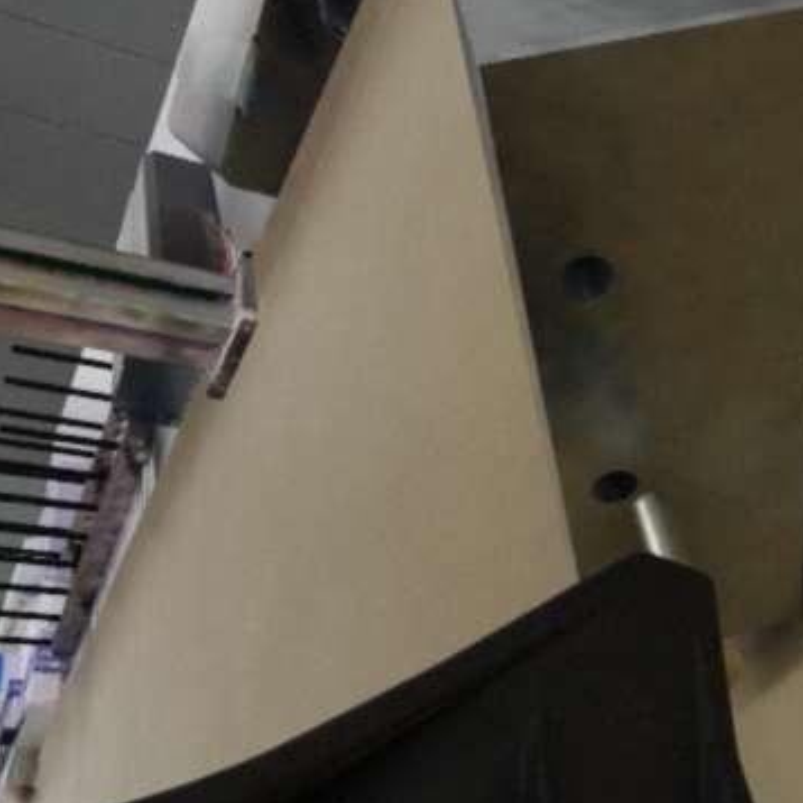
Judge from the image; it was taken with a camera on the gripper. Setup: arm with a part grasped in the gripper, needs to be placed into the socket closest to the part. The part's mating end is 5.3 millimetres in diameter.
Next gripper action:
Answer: Swing the part's back end 10 degrees toward the viewer, pivoting on its leading end. Shift the part 4 mm to the left and 1 mm away from the viewer. Then slide it straight in.
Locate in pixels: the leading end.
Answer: [648, 499]
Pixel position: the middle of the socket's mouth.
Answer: [614, 487]
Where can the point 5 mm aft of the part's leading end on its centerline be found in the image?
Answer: [658, 530]
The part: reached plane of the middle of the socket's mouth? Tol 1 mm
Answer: No
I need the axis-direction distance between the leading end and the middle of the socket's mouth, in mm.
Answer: 4
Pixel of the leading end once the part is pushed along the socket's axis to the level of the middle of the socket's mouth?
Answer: [640, 475]
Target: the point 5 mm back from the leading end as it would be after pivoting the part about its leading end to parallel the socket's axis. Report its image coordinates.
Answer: [657, 527]
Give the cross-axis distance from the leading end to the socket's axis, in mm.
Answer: 4
